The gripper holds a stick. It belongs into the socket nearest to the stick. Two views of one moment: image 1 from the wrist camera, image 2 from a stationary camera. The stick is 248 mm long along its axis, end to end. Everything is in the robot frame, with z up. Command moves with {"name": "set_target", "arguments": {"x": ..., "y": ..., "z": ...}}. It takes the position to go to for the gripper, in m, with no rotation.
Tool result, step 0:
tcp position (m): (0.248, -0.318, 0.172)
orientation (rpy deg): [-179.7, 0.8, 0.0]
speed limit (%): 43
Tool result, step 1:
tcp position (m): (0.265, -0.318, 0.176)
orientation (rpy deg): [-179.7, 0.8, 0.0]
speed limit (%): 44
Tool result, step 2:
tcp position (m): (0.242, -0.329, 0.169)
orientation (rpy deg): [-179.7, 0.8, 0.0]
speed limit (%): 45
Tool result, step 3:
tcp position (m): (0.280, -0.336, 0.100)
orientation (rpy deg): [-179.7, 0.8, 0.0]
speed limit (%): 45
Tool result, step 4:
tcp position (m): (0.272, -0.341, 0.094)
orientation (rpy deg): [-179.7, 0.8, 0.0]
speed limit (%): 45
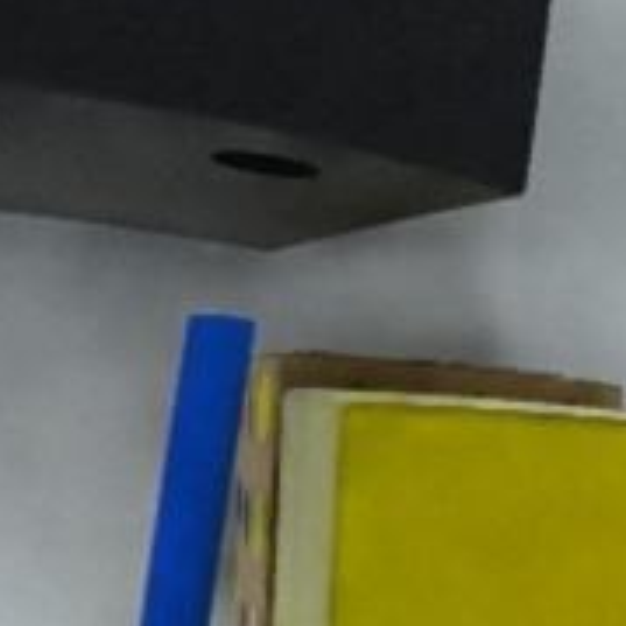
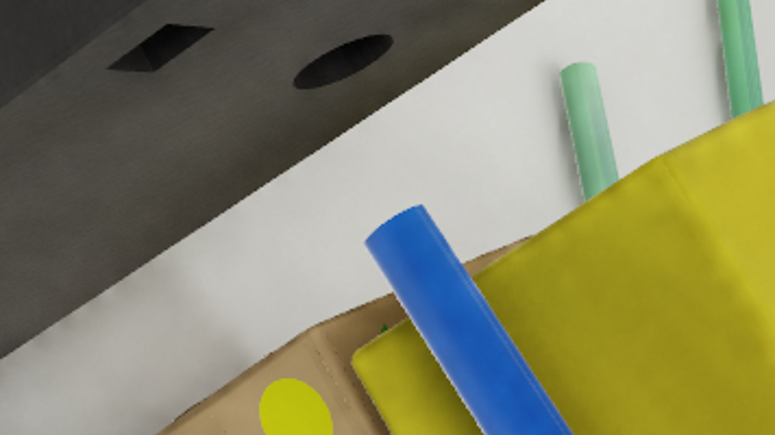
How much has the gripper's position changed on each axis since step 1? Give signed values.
(0.007, -0.023, -0.082)
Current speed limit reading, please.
45%
